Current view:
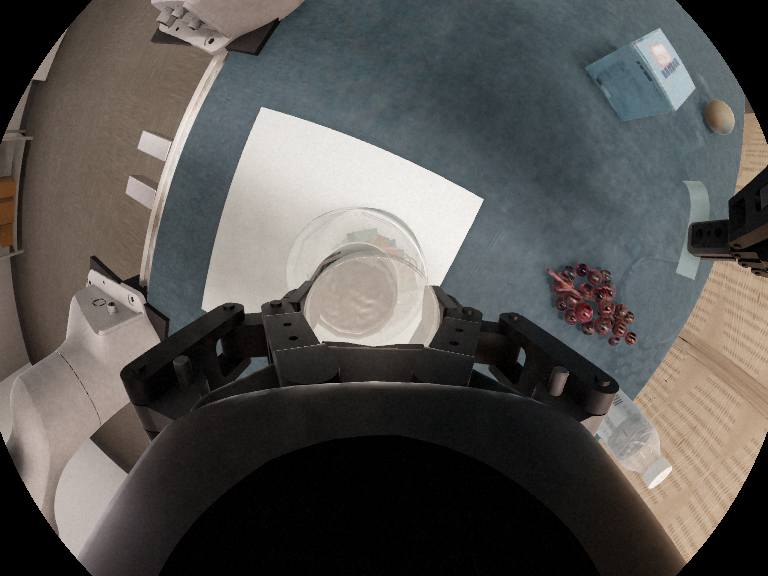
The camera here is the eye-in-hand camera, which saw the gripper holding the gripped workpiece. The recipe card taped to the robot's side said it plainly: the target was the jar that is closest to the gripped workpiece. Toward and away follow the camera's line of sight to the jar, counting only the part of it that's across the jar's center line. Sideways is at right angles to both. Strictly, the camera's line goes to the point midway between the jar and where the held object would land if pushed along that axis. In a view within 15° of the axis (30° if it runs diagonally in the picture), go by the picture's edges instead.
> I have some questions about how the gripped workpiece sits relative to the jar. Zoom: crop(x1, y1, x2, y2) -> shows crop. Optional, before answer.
crop(260, 150, 550, 440)
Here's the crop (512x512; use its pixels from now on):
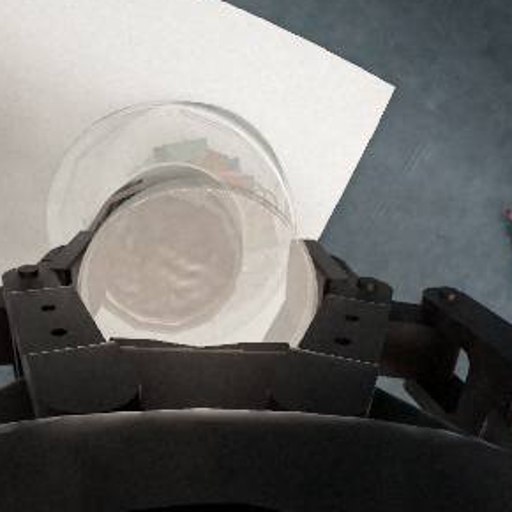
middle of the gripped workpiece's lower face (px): (197,293)
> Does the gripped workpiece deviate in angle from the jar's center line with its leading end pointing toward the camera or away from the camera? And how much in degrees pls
away, 2°
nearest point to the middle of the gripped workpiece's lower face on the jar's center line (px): (138,306)
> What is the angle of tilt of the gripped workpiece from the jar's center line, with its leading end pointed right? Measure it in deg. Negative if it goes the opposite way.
-5
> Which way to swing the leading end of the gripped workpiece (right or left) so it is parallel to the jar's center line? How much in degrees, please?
right, 5°
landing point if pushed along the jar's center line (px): (207,251)
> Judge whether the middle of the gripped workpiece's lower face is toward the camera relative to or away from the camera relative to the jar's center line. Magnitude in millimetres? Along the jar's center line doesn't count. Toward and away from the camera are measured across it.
toward, 9.4 mm
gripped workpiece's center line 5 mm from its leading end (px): (197,300)
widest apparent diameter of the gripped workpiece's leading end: 228 px
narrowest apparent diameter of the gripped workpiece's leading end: 211 px
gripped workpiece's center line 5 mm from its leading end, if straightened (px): (195,301)
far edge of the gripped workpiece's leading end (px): (161,384)
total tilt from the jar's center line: 5°
